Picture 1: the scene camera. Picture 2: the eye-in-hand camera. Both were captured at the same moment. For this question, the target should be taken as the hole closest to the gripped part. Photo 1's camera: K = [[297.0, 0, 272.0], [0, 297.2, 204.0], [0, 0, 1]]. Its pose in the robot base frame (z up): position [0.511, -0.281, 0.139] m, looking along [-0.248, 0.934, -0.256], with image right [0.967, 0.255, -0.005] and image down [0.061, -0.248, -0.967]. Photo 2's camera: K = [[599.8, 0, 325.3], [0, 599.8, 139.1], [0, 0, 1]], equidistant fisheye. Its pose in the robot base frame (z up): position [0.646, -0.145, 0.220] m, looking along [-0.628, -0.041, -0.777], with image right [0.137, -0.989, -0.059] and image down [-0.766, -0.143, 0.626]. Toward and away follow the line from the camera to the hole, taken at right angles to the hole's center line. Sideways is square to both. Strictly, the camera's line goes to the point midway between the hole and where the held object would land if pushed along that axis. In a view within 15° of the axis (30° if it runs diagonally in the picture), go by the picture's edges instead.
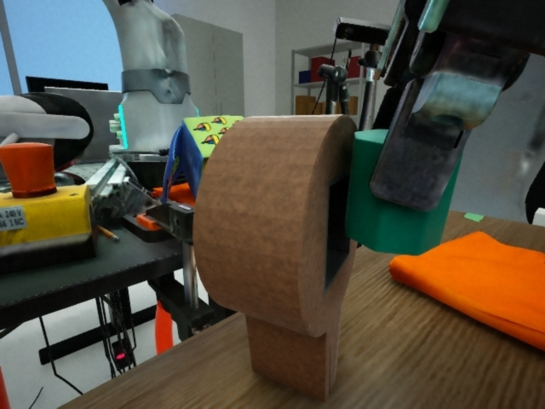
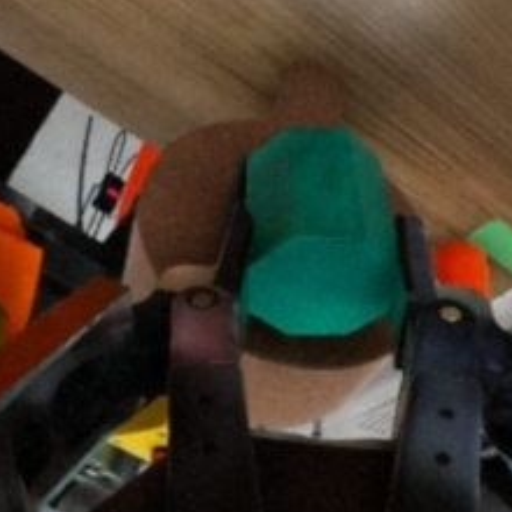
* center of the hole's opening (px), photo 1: x=340, y=225
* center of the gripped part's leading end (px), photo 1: x=349, y=184
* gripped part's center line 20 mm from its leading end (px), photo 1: x=400, y=187
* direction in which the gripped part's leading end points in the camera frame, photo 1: [-0.98, -0.08, 0.20]
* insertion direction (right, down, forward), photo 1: [-0.89, -0.11, 0.45]
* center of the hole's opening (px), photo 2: x=296, y=226
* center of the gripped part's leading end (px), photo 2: x=312, y=275
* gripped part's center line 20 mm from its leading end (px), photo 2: x=318, y=227
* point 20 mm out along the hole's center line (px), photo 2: x=318, y=183
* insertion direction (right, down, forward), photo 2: [-0.35, 0.71, 0.60]
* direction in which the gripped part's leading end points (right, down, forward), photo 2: [-0.10, 0.79, 0.60]
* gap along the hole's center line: 4.1 mm
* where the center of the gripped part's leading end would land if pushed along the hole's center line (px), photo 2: x=307, y=283
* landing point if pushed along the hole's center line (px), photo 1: x=340, y=183

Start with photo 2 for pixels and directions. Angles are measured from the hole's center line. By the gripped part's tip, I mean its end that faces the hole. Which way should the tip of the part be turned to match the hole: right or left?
Left

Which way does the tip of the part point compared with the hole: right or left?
Right

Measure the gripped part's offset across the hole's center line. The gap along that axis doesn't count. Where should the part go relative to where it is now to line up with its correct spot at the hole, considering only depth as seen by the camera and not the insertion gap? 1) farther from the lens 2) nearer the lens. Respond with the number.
1

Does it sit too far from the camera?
No.

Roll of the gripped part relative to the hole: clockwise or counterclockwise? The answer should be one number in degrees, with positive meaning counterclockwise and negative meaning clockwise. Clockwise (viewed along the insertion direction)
+7

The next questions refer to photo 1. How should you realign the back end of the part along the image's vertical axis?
Tilt it down
